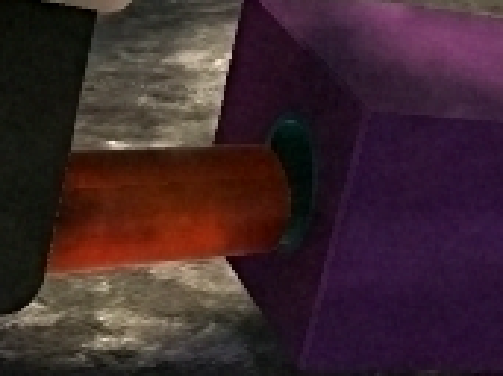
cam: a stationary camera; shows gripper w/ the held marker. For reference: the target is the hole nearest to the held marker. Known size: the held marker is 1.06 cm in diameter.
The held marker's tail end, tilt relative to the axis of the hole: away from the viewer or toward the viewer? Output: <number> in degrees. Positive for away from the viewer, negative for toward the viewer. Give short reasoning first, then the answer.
If it were straight, the held marker would be seen about 67° from end-on
It's seen about 59° from end-on
Its tail end leans 67 - 59 = 8° toward the viewer, so its leading end points away from the viewer
So: -8
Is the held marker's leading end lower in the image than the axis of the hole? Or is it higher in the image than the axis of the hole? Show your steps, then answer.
Leading end at [262, 197], hole at [286, 182]
Gap along the axis ≈ 2.0 mm
Pushed straight in, it lands at [282, 198]
Its miss has a component of 16.8 px toward the bottom of the picture
Scale that way ≈ 10.63 px/mm
Offset = 16.8 / 10.63 = 1.6 mm
So: lower
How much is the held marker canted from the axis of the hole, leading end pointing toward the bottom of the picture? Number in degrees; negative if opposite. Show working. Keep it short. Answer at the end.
Leading end at [262, 197]
20 mm back along its center line: [64, 212]
If it were straight, that would be at [52, 185]
The difference has a component of 25.9 px toward the bottom of the picture
At about 11.51 px/mm, that's 25.9 / 11.51 = 2.3 mm
Its tail end leans asin(2.3 / 20) = 7° that way, so its leading end points toward the top of the picture
So: -7
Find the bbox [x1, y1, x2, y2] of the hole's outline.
[262, 120, 312, 243]
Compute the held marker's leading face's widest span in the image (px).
108 px
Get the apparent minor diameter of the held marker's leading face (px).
56 px
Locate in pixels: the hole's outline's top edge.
[290, 120]
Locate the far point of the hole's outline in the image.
[262, 181]
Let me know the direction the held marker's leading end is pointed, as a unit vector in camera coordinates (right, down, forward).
[0.80, -0.13, 0.59]
